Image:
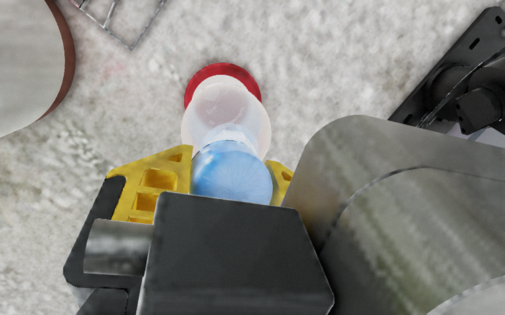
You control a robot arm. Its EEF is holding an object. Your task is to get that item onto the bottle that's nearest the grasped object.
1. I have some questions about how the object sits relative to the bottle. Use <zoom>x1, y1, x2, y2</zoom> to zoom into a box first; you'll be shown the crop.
<zoom>170, 110, 290, 230</zoom>
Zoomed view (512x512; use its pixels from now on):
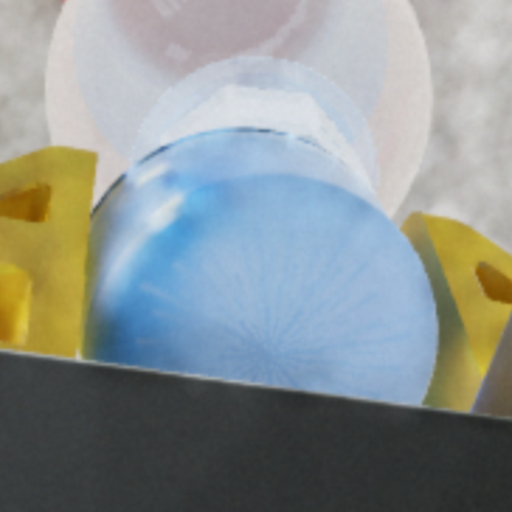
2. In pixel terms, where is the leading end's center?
(235,285)
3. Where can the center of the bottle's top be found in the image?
(262,225)
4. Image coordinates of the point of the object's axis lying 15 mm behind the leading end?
(260,338)
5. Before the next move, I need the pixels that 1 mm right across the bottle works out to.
8.7
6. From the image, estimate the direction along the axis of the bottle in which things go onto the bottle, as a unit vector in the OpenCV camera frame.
[-0.11, -0.30, 0.95]
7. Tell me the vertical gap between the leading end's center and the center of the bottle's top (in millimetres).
23.6 mm
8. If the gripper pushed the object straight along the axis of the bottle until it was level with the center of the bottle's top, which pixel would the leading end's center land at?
(228,212)
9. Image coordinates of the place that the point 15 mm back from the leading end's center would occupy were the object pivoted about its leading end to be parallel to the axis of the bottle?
(241,346)
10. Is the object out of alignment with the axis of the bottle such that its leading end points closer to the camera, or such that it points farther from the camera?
Farther
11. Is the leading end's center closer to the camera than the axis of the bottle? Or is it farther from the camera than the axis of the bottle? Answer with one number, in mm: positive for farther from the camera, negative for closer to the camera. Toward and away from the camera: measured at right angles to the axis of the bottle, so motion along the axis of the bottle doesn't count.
-2.1
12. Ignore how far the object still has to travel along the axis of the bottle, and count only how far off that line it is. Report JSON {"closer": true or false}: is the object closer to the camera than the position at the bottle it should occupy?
{"closer": true}
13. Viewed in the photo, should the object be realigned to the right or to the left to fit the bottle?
Right
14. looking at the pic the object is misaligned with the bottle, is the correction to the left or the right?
to the right
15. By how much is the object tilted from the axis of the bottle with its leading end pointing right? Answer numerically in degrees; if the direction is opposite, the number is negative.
-7
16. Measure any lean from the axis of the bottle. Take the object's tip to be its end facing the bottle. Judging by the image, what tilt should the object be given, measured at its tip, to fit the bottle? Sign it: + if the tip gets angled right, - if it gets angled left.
7°
